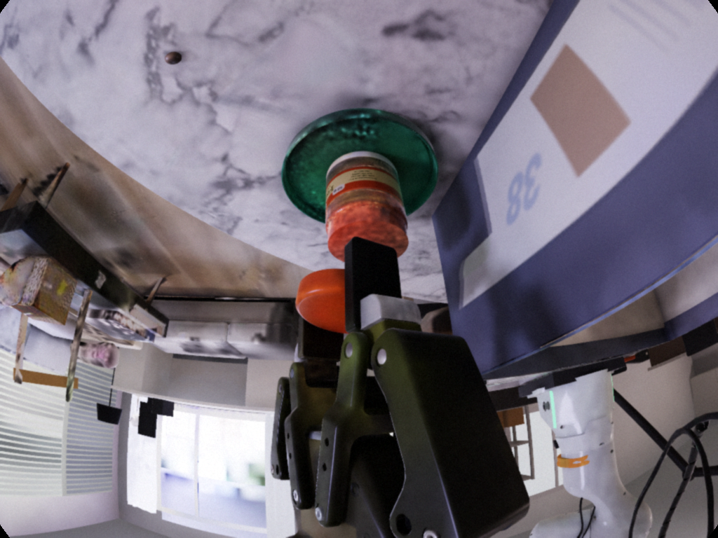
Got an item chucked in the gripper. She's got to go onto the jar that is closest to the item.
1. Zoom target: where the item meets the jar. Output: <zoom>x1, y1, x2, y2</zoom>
<zoom>220, 150, 470, 400</zoom>
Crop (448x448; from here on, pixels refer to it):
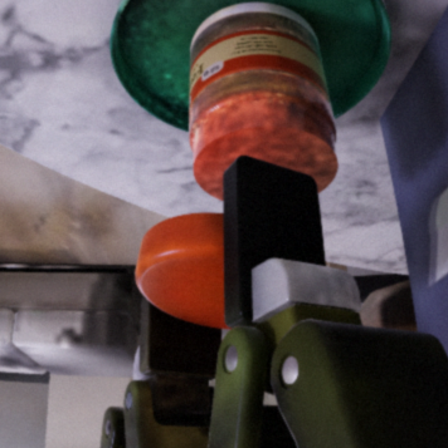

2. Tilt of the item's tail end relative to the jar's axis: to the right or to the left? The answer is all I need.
left

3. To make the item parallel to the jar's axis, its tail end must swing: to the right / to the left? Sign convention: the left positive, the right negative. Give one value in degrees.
-7.4

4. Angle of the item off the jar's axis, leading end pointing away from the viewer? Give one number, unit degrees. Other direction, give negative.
4.9

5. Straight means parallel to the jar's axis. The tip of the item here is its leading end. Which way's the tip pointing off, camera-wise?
Away from the camera.

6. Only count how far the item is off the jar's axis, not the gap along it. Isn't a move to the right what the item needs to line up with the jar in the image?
Yes

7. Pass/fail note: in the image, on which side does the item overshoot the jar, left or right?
Left

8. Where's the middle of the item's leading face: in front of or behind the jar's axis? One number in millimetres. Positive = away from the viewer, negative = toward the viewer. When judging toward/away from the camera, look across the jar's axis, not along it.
0.9
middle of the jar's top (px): (266, 171)
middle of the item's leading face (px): (226, 260)
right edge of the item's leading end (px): (313, 267)
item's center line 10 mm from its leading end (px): (221, 296)
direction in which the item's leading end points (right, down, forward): [0.10, -0.82, 0.56]
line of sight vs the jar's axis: 56.4°
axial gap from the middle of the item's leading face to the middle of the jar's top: 25.8 mm
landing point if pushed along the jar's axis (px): (225, 174)
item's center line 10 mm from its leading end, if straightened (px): (226, 298)
